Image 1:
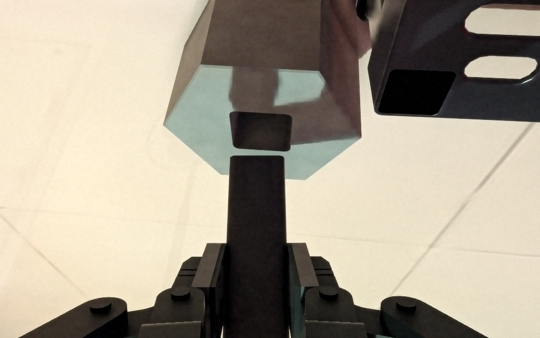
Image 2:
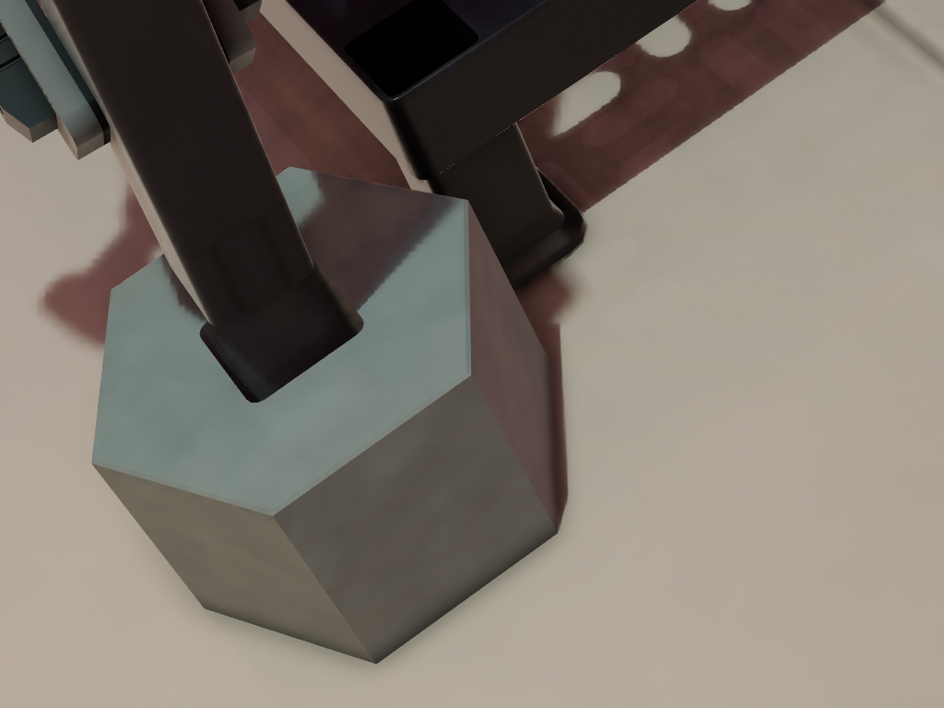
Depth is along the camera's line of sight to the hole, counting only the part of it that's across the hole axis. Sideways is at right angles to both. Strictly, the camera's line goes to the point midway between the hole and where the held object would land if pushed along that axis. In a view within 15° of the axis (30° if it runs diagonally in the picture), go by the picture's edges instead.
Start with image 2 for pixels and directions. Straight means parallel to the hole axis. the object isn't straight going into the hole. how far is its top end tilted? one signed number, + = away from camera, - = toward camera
-4°

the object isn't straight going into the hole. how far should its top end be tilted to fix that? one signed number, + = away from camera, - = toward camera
+4°

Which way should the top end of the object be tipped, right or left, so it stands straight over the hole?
It should be tipped left.
